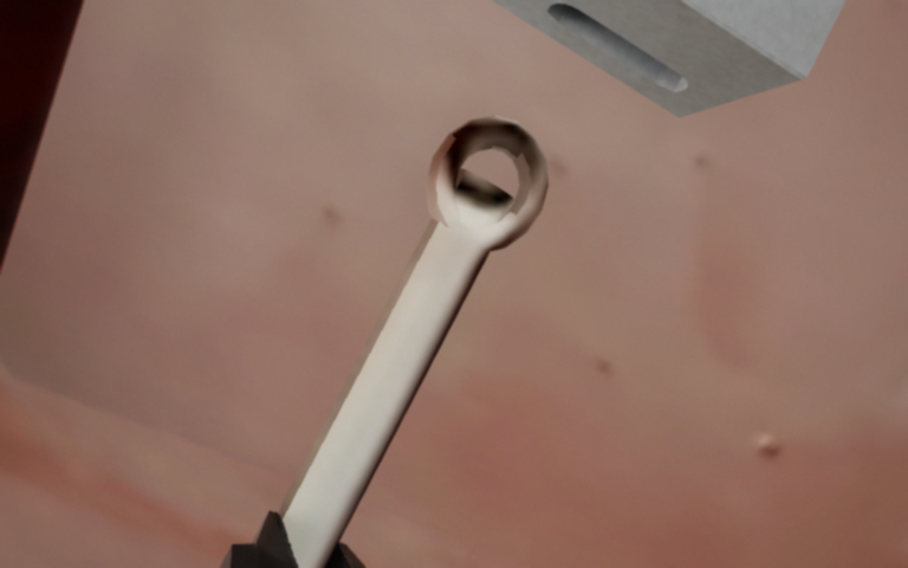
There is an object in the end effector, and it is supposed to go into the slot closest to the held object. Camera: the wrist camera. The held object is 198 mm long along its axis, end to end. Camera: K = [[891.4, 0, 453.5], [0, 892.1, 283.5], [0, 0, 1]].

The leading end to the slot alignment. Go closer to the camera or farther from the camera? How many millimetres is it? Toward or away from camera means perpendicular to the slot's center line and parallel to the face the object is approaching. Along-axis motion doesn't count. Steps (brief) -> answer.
Leading end at (519, 122), slot at (618, 48)
Gap along the axis ≈ 12.6 mm
Pushed straight in, it lands at (546, 71)
Its miss has a component of 53.4 px farther from the camera
Scale that way ≈ 1.77 px/mm
Offset = 53.4 / 1.77 = 30.2 mm
Final answer: closer, 30.2 mm
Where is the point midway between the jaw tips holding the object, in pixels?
(298, 536)
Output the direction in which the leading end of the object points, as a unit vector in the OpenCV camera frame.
[0.47, -0.88, 0.05]
